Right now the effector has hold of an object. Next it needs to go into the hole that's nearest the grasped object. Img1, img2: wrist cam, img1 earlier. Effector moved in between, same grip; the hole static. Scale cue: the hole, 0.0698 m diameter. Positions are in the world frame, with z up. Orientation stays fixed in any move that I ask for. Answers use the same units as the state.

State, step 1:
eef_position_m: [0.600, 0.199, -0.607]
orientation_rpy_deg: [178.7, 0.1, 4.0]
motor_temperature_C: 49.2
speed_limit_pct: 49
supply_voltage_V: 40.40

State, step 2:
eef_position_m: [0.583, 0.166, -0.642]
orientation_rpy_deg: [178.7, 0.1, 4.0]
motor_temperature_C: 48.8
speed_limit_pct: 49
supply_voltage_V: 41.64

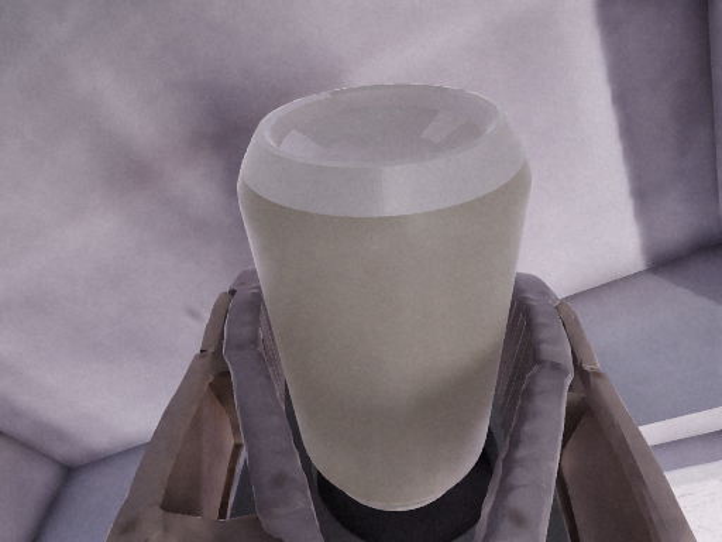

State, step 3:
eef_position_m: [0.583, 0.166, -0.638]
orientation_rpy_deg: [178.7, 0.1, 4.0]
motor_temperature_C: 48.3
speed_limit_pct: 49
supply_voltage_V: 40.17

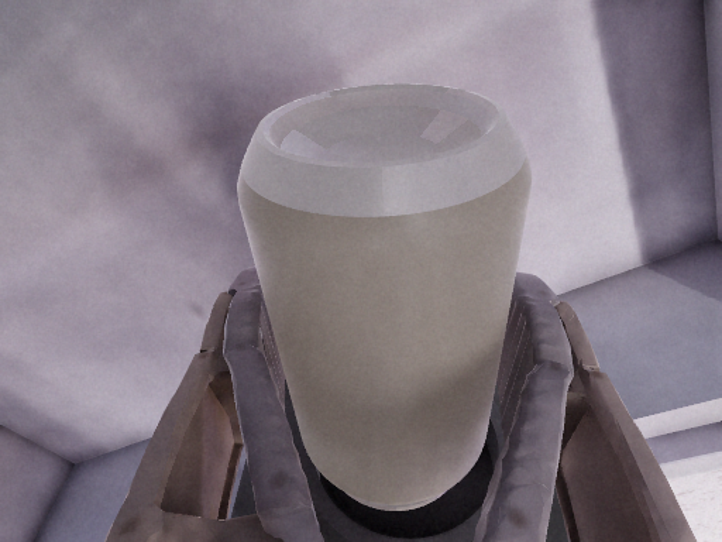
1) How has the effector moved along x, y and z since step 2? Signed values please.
[0.000, 0.000, 0.004]
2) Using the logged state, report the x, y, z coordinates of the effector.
[0.583, 0.166, -0.638]
